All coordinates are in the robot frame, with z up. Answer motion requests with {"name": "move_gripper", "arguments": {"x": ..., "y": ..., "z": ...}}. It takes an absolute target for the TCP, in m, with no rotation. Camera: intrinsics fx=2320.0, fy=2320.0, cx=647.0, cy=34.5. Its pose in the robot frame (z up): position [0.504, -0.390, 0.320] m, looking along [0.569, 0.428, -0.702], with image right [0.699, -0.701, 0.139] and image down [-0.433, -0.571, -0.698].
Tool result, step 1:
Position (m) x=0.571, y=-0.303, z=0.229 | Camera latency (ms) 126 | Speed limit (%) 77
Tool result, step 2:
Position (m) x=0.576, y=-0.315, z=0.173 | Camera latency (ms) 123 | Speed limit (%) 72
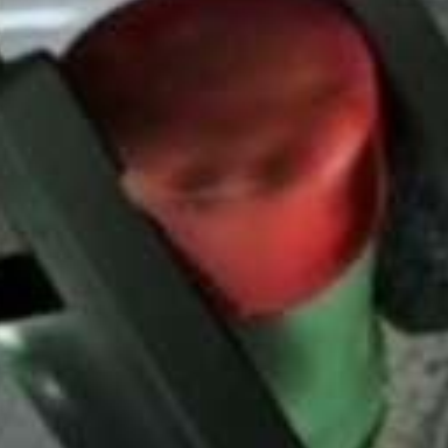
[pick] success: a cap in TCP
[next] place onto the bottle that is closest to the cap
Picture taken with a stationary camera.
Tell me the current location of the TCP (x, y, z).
x=0.576, y=-0.315, z=0.173

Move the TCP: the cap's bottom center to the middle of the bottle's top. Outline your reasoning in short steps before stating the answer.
Now at x=0.576, y=-0.315, z=0.173
Move by x=0.002, y=0.002, z=-0.003
x: 0.576 + 0.002 = 0.578
y: -0.315 + 0.002 = -0.313
z: 0.173 - 0.003 = 0.170
So: {"name": "move_gripper", "arguments": {"x": 0.578, "y": -0.313, "z": 0.170}}

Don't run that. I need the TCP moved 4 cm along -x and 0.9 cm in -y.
{"name": "move_gripper", "arguments": {"x": 0.536, "y": -0.324, "z": 0.173}}

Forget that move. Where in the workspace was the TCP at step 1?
x=0.571, y=-0.303, z=0.229
